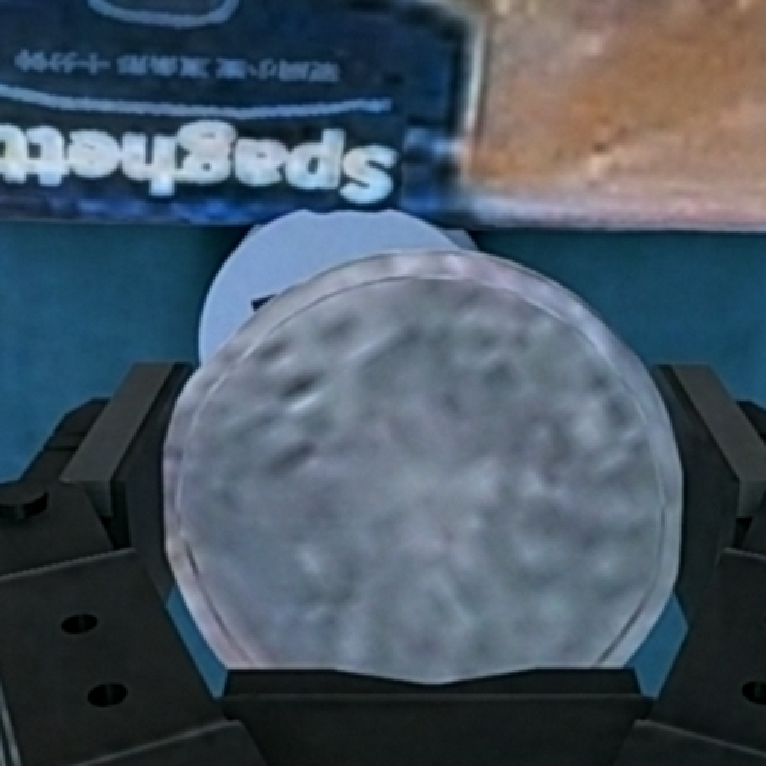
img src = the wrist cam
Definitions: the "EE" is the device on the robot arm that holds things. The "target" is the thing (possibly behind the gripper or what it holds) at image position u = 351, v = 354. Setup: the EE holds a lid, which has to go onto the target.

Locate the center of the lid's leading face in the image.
(421,499)
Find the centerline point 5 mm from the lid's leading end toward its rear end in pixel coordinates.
(421,511)
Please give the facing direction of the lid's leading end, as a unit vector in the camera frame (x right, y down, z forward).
[-0.02, -0.19, 0.98]
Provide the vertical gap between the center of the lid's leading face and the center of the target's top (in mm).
87.2
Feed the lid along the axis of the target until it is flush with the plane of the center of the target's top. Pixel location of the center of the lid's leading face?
(434,288)
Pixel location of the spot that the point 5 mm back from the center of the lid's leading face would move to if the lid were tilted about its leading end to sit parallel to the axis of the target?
(420,519)
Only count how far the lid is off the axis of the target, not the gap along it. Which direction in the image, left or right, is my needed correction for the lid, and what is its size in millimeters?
Left, 13.6 mm
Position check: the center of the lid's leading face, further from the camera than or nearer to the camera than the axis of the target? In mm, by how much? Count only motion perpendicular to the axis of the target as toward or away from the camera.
15.7 mm nearer
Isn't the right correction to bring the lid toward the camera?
No
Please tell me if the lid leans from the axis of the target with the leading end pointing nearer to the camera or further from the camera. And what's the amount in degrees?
11° further
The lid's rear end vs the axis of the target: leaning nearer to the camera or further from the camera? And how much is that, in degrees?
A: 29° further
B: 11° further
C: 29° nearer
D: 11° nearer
D
